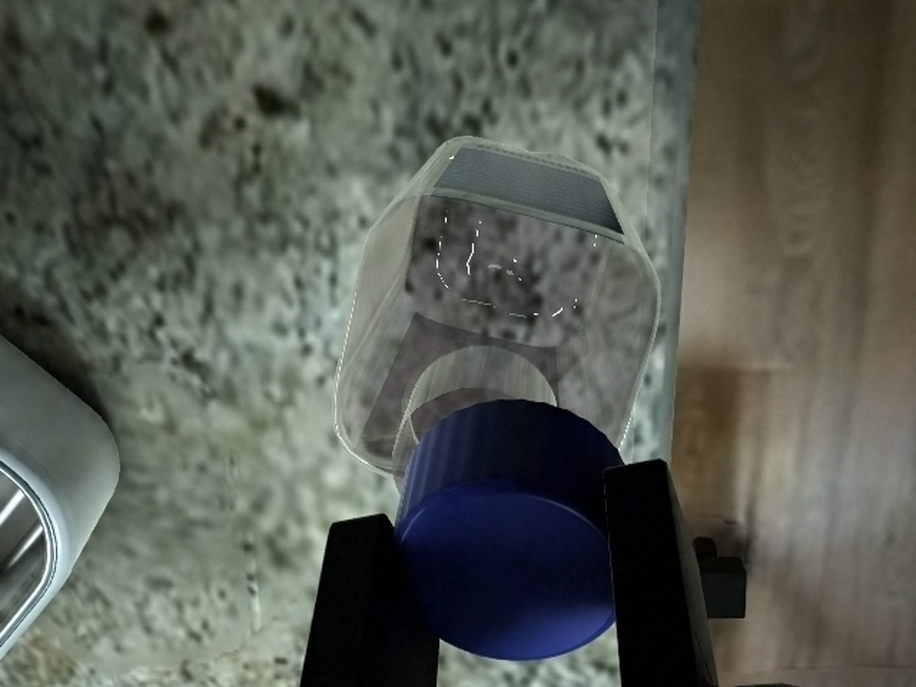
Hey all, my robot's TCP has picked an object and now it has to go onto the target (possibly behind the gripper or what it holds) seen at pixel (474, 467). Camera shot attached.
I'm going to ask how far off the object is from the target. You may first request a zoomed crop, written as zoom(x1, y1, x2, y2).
zoom(270, 240, 700, 670)
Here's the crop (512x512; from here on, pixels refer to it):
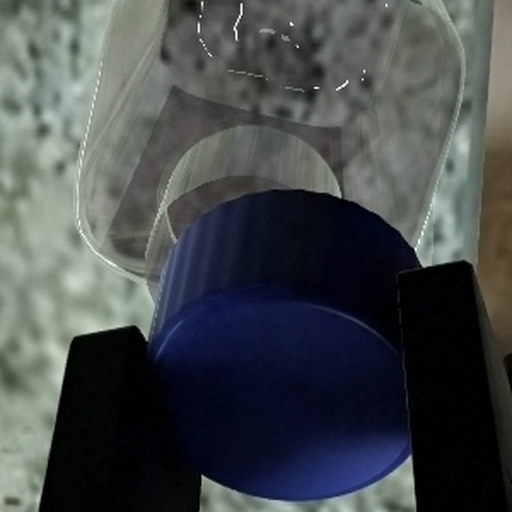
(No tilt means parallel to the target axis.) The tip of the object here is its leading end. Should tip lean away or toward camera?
away
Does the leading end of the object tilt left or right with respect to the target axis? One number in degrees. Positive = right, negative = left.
+1
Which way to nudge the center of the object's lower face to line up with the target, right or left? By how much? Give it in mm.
6.3 mm left
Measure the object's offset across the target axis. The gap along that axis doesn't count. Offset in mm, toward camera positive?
3.1 mm
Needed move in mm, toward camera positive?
-3.1 mm
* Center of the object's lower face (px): x=293, y=302
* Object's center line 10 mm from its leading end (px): x=288, y=361
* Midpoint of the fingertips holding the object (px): x=290, y=360
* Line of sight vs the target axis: 25°
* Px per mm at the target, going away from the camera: 7.2
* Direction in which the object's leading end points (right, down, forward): [0.10, -0.49, 0.86]
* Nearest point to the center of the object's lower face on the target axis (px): x=236, y=320
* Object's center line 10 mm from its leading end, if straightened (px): x=291, y=344
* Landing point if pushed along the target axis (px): x=295, y=252
